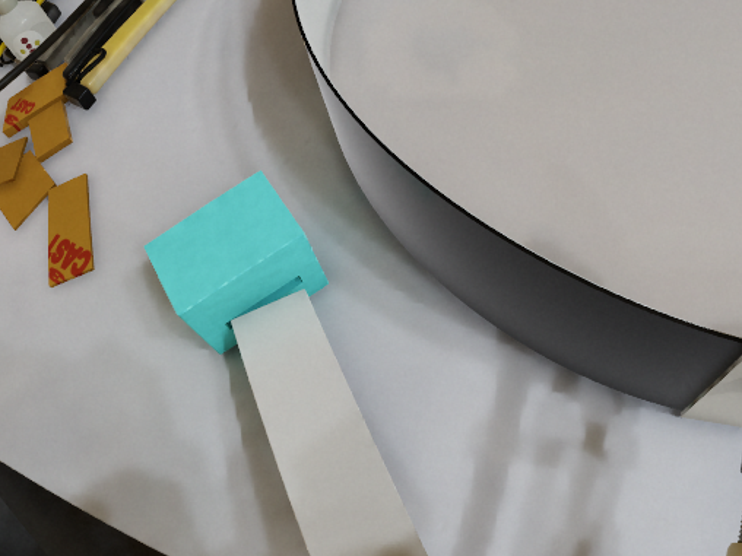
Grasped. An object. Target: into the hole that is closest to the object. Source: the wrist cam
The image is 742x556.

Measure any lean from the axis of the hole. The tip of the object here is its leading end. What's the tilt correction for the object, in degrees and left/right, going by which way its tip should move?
8° left

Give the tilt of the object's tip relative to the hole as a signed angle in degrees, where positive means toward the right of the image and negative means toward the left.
+8°

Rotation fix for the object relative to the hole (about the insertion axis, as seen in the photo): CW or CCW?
CCW

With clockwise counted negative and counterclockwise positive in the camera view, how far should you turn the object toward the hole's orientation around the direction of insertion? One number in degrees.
+7°

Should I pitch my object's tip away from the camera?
No.

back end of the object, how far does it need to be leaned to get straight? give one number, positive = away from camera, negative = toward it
+16°

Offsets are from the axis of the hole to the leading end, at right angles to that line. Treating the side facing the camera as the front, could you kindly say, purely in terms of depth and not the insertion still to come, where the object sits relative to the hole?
In front of it

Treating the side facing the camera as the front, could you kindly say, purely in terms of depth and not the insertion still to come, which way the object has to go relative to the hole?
Toward the back

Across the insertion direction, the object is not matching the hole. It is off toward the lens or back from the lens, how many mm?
Toward the lens, 6 mm.
